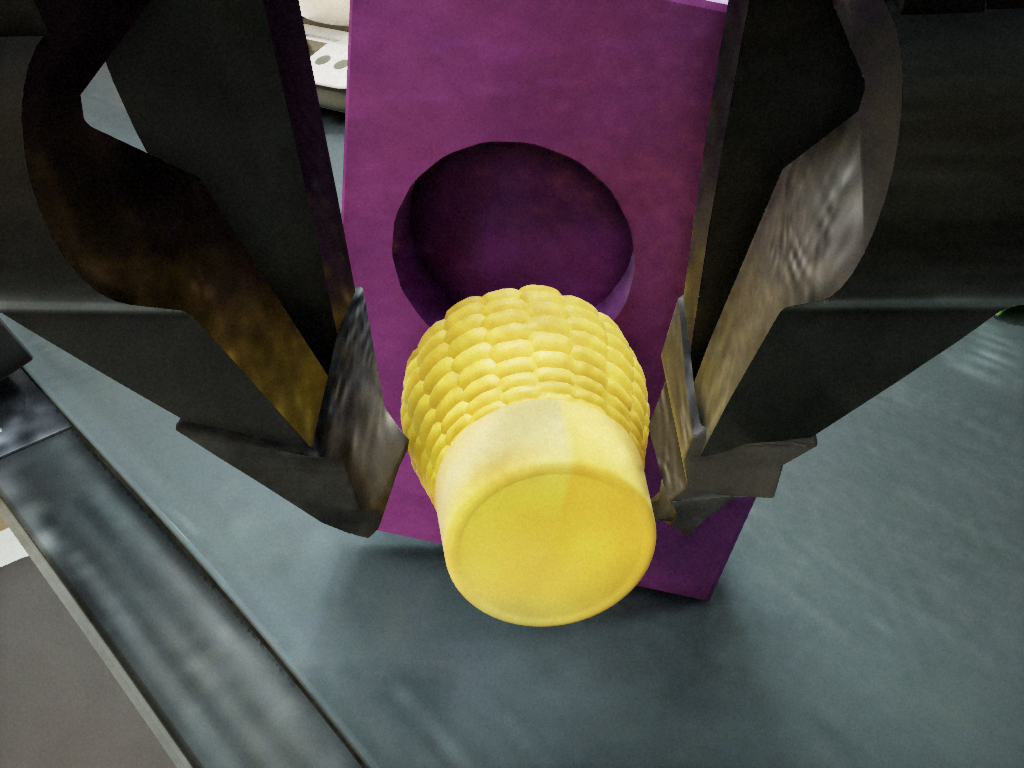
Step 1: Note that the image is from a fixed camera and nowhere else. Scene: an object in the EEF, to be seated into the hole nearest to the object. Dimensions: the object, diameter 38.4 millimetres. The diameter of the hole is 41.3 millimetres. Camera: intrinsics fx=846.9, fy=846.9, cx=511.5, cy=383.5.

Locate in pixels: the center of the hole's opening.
(511, 261)
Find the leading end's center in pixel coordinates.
(520, 391)
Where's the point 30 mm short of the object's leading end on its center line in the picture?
(542, 503)
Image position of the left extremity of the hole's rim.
(392, 230)
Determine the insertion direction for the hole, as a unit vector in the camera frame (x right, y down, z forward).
[0.14, -0.57, 0.81]
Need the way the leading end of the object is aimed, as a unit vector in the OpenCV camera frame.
[-0.09, -0.48, 0.87]
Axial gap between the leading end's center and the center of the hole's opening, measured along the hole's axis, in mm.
16.9 mm
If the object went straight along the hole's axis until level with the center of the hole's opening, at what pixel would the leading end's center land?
(532, 336)
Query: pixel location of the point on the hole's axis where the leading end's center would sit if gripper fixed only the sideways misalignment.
(496, 311)
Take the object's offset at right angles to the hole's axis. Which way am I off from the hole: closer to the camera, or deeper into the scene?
Deeper into the scene.
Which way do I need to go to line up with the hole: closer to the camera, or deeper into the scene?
Closer to the camera.
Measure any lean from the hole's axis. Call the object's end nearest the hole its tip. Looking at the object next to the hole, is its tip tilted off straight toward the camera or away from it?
Its tip is tilted off away from the camera.
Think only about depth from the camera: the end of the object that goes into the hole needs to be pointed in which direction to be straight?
Toward the camera
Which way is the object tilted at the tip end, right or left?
Left
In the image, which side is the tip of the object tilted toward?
Left
